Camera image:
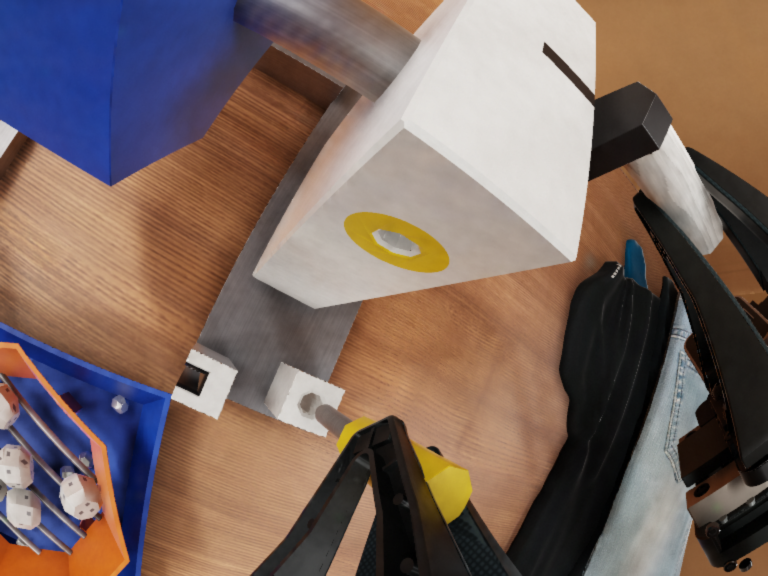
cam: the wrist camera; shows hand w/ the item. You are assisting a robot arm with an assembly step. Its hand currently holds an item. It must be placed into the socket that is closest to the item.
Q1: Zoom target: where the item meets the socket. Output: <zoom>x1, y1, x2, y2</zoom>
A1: <zoom>270, 370, 370, 470</zoom>
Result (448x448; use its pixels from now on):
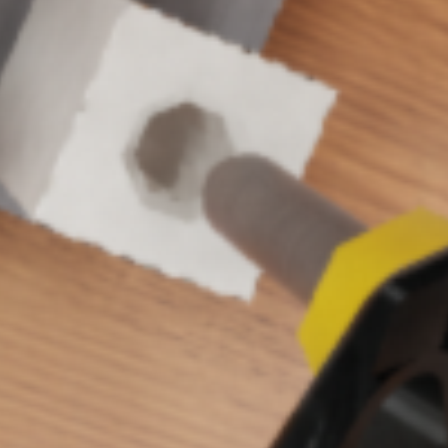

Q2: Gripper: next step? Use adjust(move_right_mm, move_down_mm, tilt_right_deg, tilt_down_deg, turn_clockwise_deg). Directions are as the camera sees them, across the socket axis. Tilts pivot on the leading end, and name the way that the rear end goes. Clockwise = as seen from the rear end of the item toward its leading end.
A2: adjust(1.7, 1.1, -4, -5, 0)
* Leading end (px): (225, 181)
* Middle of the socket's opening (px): (189, 155)
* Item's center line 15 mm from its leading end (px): (291, 232)
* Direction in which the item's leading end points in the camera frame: [-0.50, 0.01, 0.87]
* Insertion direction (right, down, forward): [-0.45, 0.10, 0.89]
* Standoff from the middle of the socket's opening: 18 mm
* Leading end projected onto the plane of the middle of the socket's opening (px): (172, 145)
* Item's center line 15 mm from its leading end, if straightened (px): (280, 218)
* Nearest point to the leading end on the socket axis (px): (243, 192)
